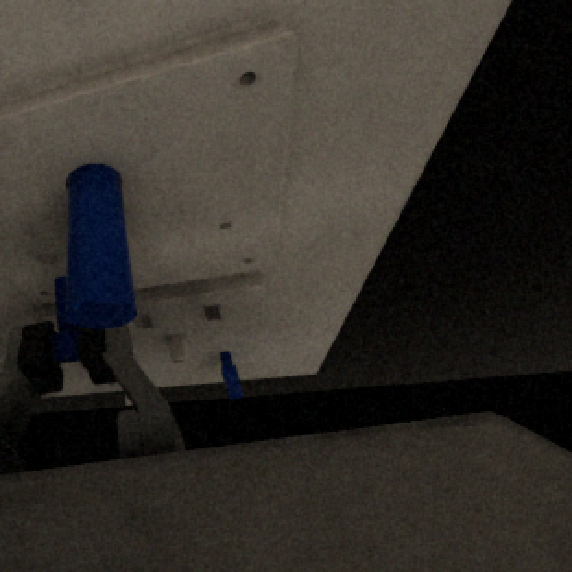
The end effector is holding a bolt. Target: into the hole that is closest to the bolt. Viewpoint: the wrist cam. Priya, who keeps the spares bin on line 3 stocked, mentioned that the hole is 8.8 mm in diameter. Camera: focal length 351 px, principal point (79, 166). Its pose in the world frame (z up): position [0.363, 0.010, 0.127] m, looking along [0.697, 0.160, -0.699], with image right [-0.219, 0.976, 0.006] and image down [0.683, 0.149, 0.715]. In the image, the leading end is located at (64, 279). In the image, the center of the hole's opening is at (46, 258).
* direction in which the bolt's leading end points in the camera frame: [-0.12, -0.79, 0.61]
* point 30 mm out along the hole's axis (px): (41, 337)
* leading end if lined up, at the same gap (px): (45, 277)
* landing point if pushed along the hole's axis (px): (64, 261)
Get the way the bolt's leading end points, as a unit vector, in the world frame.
[-0.09, -0.13, -0.99]
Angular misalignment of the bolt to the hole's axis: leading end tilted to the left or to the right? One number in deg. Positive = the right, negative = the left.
-7
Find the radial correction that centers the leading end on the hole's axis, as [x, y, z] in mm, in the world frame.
[-0.5, -7.7, 0.0]
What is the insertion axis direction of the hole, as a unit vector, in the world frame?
[0.00, 0.00, -1.00]
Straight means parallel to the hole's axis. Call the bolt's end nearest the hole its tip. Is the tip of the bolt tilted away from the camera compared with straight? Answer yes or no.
no
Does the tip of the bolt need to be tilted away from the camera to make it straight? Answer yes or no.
yes
